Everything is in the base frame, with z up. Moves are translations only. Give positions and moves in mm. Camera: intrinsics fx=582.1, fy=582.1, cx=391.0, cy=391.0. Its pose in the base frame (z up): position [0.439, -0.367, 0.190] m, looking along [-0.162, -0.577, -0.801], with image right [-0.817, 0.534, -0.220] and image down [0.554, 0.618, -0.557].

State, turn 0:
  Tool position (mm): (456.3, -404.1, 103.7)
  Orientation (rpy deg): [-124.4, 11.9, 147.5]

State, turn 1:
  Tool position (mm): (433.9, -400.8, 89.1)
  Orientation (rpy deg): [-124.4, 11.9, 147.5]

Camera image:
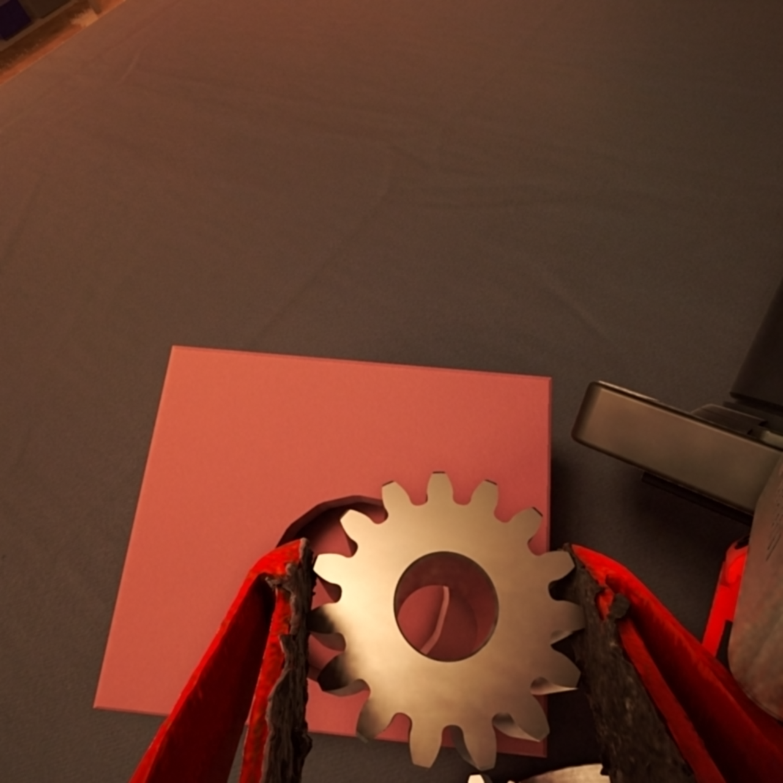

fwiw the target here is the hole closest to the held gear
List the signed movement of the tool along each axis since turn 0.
(-22.4, 3.3, -14.6)
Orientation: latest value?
[-124.4, 11.9, 147.5]
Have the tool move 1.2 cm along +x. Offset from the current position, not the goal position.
(12.0, 0.0, 0.0)
